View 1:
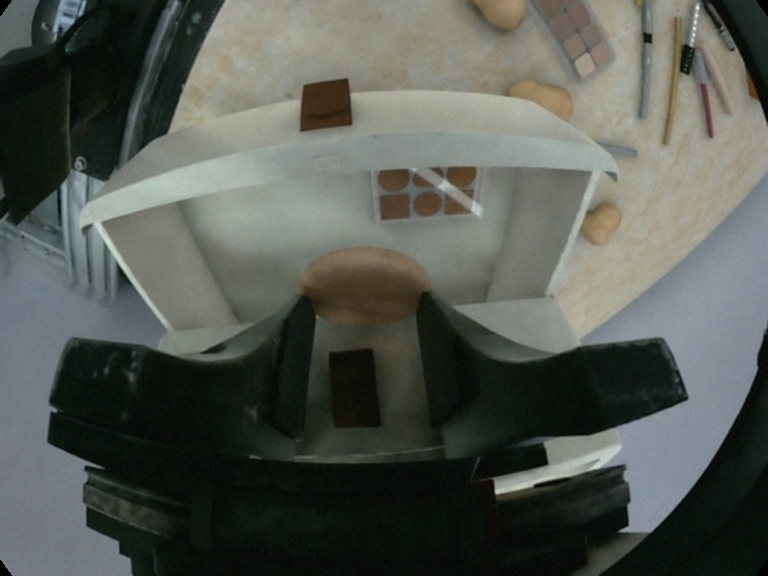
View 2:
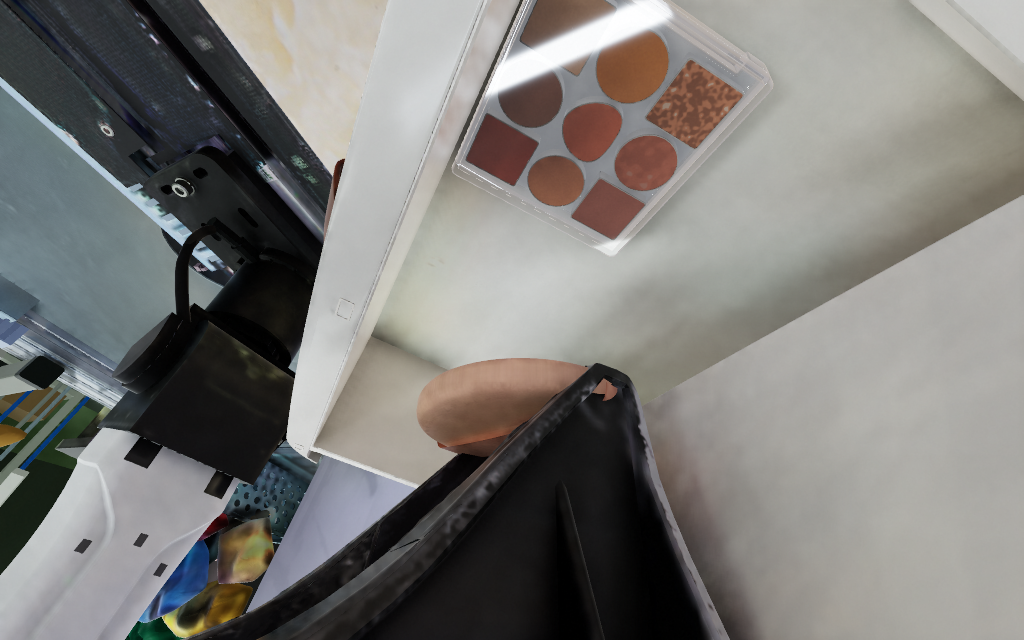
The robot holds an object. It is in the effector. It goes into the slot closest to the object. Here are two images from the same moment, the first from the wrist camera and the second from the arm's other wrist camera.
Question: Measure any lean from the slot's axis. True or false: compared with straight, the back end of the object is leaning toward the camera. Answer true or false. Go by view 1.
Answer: false
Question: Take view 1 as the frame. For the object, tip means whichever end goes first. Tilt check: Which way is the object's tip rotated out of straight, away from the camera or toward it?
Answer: The tip is rotated 12° toward the camera.
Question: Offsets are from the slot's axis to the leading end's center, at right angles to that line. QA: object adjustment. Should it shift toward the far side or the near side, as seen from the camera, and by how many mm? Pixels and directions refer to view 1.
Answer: Near side, 6.5 mm
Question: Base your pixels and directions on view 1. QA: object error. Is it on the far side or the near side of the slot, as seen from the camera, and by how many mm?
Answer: Far side, 6.5 mm
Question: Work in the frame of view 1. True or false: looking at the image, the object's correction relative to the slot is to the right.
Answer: False
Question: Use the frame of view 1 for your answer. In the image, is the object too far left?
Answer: No
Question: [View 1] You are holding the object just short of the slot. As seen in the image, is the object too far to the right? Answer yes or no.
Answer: Yes
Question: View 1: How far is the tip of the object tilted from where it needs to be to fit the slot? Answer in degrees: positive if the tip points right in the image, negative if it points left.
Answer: +2°
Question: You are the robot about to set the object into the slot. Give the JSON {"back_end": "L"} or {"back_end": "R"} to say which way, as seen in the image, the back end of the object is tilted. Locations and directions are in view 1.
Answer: {"back_end": "L"}
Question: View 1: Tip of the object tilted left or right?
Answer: Right
